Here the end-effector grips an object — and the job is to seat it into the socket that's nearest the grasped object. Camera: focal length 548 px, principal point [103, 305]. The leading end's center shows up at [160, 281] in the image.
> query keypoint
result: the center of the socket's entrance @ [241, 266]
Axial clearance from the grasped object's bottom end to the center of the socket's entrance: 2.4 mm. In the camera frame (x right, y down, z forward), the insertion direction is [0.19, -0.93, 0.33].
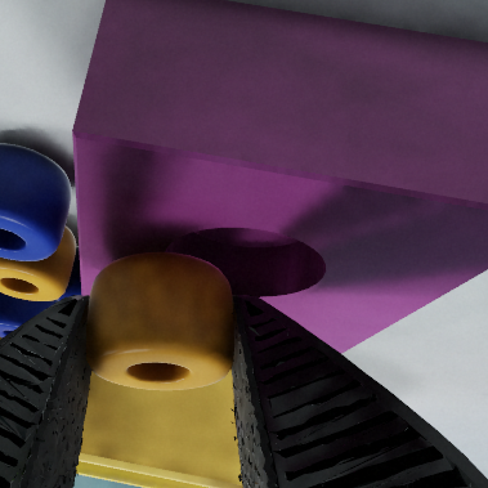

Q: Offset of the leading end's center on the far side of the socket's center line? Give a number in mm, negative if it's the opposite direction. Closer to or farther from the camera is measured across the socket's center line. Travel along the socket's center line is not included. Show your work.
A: Leading end at [160, 281], socket at [241, 266]
Gap along the axis ≈ 2.4 mm
Pushed straight in, it lands at [162, 270]
Its miss has a component of 15.0 px farther from the camera
Scale that way ≈ 2.15 px/mm
Offset = 15.0 / 2.15 = 7.0 mm
Final answer: 7.0
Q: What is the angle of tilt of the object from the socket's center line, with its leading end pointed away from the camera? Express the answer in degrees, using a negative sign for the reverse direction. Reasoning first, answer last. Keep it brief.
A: If it were straight, the object would be seen about 67° from end-on
It's seen about 63° from end-on
Its back end leans 67 - 63 = 4° closer to the camera, so its leading end points farther from the camera
Final answer: 4
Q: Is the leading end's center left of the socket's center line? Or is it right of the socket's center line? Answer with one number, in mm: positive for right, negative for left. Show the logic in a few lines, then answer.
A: Leading end at [160, 281], socket at [241, 266]
Gap along the axis ≈ 2.4 mm
Pushed straight in, it lands at [162, 270]
Its miss has a component of 77.6 px left
Scale that way ≈ 5.23 px/mm
Offset = 77.6 / 5.23 = 14.8 mm
Final answer: -14.8
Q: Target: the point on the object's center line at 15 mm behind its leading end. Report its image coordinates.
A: [158, 352]
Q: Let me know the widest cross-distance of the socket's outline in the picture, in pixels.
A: 161 px
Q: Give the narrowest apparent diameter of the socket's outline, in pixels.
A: 68 px
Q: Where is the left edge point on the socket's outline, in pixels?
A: [164, 256]
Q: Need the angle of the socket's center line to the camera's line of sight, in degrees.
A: 65°
